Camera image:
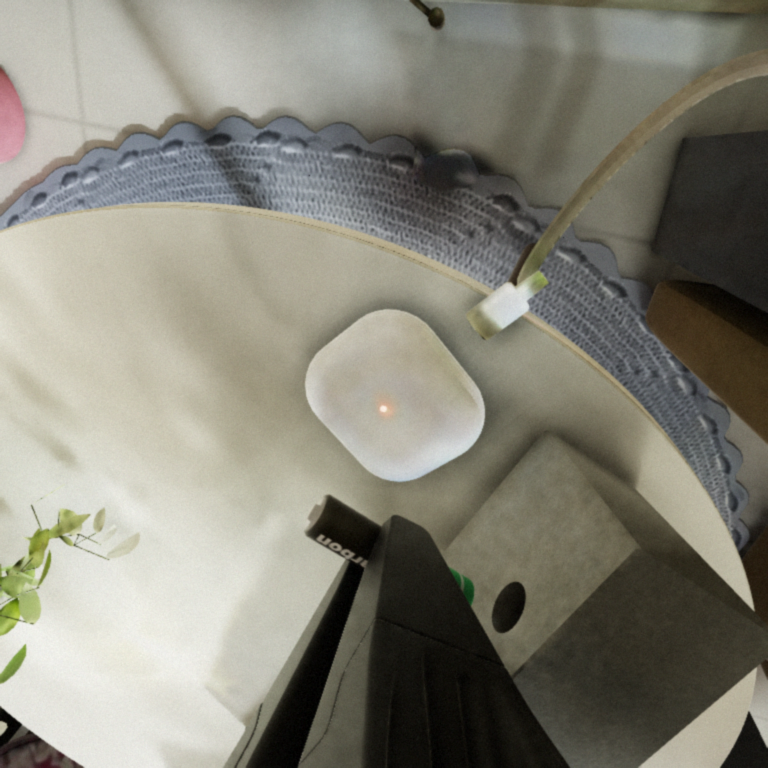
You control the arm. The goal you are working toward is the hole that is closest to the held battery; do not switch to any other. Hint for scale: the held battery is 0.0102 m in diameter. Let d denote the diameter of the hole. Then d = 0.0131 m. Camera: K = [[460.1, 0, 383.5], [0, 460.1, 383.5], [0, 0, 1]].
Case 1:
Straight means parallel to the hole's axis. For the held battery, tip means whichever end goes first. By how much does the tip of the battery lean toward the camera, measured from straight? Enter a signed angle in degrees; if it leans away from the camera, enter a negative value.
-8°
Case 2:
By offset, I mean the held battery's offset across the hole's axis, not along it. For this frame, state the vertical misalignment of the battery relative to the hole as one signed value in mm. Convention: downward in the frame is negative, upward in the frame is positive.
-4.4 mm
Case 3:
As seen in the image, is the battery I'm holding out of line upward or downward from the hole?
downward
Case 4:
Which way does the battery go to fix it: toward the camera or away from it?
Away from the camera, 1.0 mm.
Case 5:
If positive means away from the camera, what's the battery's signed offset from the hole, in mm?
-1.0 mm
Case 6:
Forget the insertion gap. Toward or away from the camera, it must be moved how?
Away from the camera
